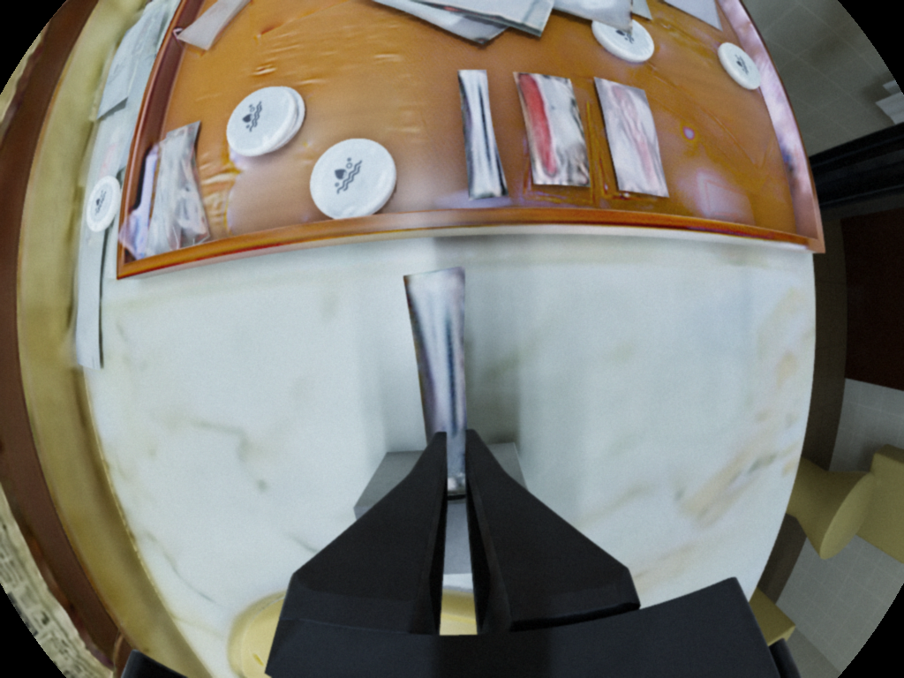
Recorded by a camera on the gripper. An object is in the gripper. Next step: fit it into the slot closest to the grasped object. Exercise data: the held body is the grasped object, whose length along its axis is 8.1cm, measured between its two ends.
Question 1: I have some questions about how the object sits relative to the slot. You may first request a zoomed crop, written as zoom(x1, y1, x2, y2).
zoom(340, 310, 590, 560)
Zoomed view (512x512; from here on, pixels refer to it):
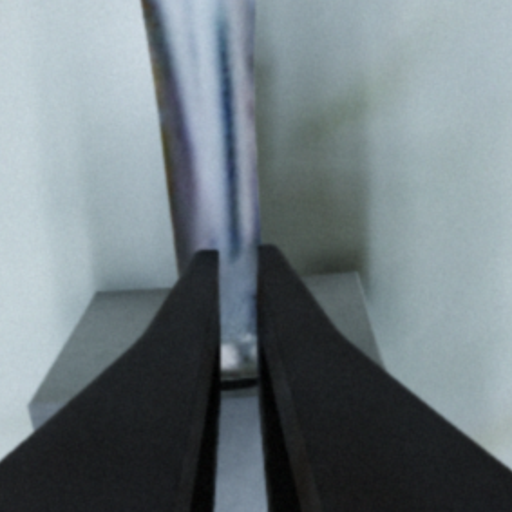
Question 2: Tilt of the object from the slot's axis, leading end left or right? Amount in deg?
left, 2°
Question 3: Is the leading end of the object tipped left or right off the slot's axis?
left
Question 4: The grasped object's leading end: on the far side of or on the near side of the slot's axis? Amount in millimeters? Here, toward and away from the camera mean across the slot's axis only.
near side, 5 mm
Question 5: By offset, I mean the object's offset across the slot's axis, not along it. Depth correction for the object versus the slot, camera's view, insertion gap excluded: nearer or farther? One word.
farther
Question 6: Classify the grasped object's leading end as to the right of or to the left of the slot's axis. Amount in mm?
0 mm
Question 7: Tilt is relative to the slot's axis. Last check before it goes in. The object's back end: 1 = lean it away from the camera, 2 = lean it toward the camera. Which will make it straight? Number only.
1
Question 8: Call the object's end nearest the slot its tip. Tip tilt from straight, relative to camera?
15° away from the camera.
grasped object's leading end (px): x=231, y=381
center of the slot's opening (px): x=233, y=382
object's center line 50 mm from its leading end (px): x=209, y=130
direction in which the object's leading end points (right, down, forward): [0.06, 0.94, 0.33]
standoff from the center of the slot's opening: 3 mm
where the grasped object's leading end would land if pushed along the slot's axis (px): x=233, y=395
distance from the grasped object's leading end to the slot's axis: 5 mm
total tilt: 15°
